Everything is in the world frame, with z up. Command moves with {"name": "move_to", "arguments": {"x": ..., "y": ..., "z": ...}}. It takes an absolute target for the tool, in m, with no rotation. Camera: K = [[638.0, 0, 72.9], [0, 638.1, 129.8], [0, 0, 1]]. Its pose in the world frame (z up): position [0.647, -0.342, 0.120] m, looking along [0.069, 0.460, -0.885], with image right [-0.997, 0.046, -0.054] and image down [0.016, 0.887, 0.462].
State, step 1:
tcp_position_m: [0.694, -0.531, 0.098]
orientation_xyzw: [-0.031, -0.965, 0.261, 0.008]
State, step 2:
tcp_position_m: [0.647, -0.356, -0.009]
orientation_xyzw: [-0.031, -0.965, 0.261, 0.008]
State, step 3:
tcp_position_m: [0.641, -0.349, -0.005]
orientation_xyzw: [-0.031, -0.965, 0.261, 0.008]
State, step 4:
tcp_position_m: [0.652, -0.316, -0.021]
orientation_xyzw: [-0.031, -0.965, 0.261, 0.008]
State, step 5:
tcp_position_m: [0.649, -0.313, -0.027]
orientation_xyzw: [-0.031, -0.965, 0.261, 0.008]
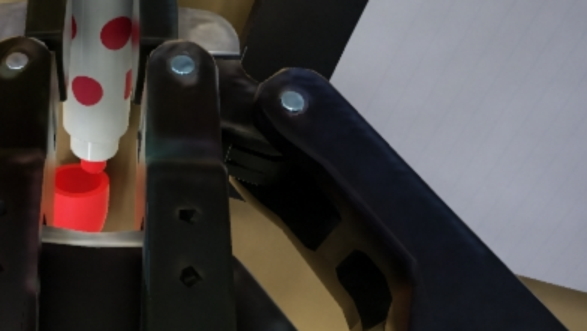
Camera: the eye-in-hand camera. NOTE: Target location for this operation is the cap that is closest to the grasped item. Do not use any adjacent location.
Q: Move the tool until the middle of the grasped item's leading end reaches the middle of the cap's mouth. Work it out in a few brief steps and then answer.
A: Now at [0.649, -0.313, -0.027]
Move by [0.004, 0.002, 0.002]
x: 0.649 + 0.004 = 0.653
y: -0.313 + 0.002 = -0.311
z: -0.027 + 0.002 = -0.025
Final answer: {"name": "move_to", "arguments": {"x": 0.653, "y": -0.311, "z": -0.025}}
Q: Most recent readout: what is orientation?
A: [-0.031, -0.965, 0.261, 0.008]
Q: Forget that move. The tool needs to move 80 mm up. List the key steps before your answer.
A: Now at [0.649, -0.313, -0.027]
Move by [0.000, 0.000, 0.080]
x: 0.649 + 0.000 = 0.649
y: -0.313 + 0.000 = -0.313
z: -0.027 + 0.080 = 0.053
Final answer: {"name": "move_to", "arguments": {"x": 0.649, "y": -0.313, "z": 0.053}}
